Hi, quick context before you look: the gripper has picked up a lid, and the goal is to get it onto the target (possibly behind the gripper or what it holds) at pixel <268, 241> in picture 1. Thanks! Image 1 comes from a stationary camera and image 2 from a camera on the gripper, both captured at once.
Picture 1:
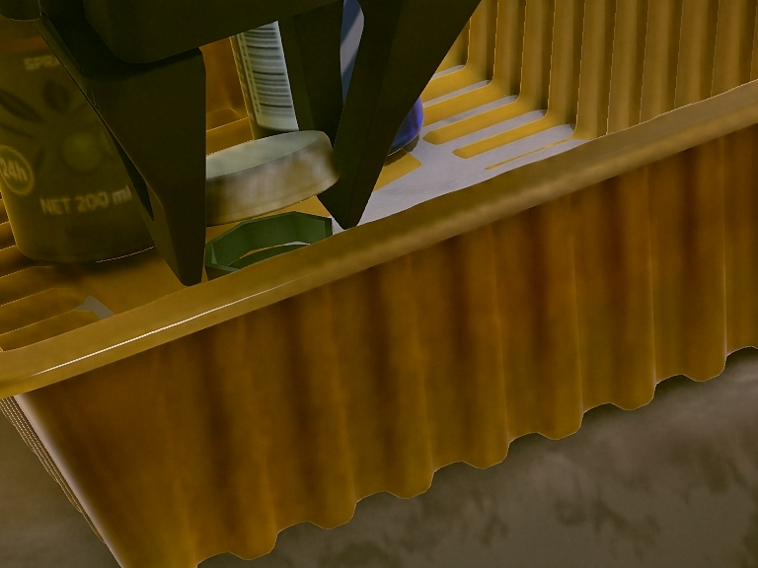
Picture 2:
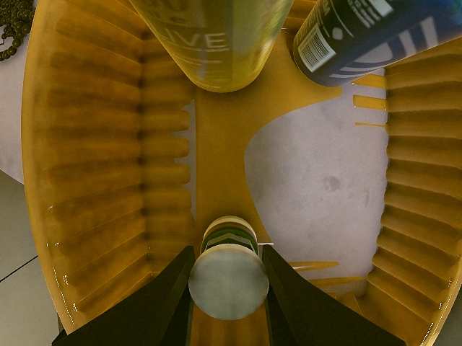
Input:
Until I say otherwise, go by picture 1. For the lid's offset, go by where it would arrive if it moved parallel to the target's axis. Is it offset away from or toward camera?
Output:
Toward

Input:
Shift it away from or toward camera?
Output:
Away

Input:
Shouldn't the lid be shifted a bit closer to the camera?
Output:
No

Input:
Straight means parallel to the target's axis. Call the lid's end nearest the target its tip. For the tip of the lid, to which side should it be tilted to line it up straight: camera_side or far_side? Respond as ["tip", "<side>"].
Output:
["tip", "far_side"]

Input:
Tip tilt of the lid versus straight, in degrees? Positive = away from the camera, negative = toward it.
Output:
-11°

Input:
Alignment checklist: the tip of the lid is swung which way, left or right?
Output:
right

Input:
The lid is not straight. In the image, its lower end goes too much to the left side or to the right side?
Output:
right

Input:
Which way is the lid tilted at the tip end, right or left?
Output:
Right
